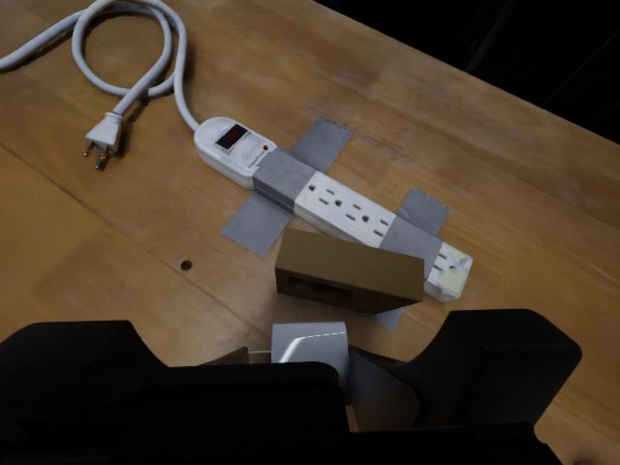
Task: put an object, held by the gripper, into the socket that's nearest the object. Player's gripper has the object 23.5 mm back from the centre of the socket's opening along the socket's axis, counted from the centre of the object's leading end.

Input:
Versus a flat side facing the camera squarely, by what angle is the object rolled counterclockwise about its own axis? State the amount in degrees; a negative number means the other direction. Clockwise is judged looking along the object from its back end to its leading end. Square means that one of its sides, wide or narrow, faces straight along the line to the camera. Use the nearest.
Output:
-2.5
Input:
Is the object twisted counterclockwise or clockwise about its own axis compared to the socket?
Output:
counterclockwise
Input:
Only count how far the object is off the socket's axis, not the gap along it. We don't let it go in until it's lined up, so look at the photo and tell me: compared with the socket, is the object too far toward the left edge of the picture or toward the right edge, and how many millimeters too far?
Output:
Toward the left edge, 2 mm
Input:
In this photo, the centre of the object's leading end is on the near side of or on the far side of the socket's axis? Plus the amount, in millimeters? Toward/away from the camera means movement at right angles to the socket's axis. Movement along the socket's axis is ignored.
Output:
Hard to tell from this view: somewhere between 13 mm to the near side and 0 mm. I'd look again from closer, or from another side.
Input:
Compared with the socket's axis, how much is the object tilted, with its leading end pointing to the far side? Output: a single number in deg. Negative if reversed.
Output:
-1.1
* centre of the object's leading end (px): (308, 323)
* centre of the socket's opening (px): (318, 288)
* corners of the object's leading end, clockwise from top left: (272, 323), (344, 320), (339, 323), (275, 325)
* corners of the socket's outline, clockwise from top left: (288, 276), (355, 291), (344, 298), (287, 285)
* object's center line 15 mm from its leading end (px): (309, 350)
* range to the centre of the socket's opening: 17.1 cm
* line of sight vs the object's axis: 86.6°
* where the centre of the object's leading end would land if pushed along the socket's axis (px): (315, 285)
